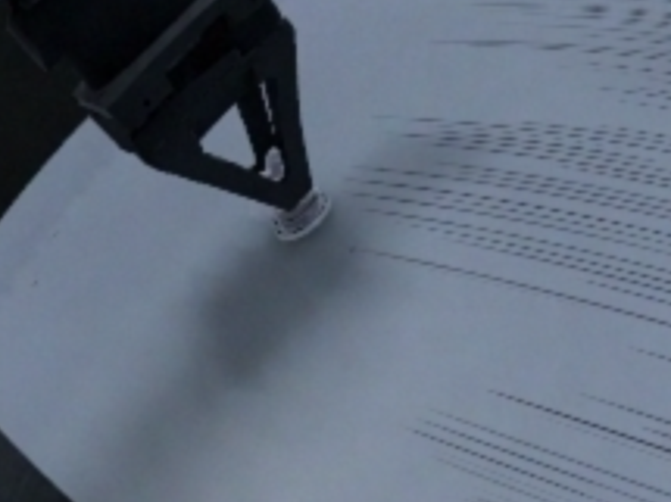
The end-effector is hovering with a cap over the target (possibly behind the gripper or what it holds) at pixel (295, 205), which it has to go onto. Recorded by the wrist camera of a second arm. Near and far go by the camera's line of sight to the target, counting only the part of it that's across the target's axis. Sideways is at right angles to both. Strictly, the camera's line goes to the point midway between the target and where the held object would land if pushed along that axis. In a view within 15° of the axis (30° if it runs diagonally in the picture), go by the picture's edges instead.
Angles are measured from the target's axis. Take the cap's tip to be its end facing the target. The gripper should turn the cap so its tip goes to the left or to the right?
So the tip goes to the right.
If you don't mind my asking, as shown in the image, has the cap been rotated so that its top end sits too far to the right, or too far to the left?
Its top end sits 20° too far to the right.
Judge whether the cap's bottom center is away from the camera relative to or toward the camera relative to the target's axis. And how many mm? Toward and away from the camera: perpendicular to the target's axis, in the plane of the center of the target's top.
Hard to tell from this view: probably between 22.0 mm toward and 7.0 mm toward. A closer look or another angle would help.
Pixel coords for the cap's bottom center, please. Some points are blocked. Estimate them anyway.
x=281, y=201
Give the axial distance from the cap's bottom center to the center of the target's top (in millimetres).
14.0 mm
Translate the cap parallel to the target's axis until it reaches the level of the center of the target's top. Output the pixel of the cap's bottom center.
x=295, y=223
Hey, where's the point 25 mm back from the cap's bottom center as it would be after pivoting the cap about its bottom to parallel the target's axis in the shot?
x=256, y=160
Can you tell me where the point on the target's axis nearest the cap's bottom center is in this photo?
x=282, y=183
